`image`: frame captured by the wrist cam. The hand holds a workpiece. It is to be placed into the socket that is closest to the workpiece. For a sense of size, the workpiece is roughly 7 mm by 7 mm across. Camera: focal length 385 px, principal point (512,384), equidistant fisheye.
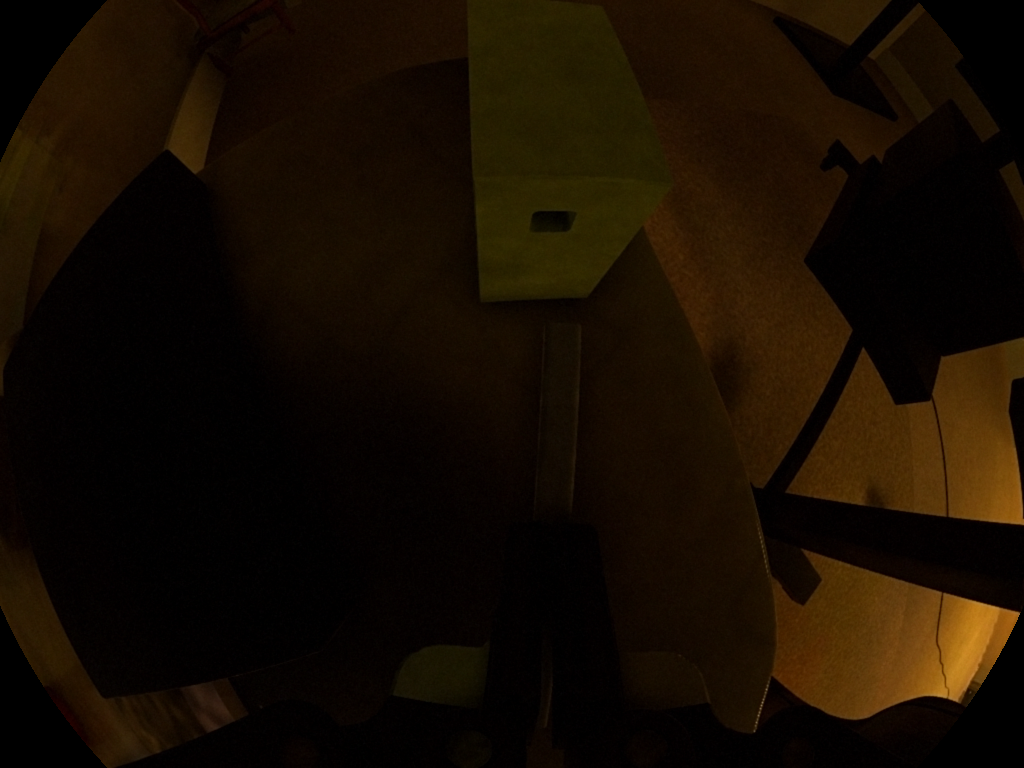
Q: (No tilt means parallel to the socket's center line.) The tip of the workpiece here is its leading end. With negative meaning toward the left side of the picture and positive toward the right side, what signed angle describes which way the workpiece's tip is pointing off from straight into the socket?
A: +8°
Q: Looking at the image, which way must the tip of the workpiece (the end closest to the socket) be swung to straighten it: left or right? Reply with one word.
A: left
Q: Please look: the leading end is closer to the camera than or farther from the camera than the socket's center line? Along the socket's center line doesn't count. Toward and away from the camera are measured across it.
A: farther
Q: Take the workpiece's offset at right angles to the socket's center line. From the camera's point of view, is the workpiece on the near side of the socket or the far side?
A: The far side.
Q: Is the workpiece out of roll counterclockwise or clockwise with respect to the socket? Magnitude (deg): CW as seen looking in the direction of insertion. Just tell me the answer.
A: 5° counterclockwise
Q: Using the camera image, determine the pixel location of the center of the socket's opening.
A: (552,222)
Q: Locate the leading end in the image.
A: (562,327)
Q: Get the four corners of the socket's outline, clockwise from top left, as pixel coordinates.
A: (532,211), (578,211), (569,232), (528,232)
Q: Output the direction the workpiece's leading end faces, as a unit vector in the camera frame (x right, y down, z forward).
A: [0.06, -1.00, 0.08]
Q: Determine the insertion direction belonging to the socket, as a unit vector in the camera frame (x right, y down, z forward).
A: [-0.08, -0.99, 0.10]
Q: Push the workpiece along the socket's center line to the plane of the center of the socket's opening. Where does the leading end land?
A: (553,254)
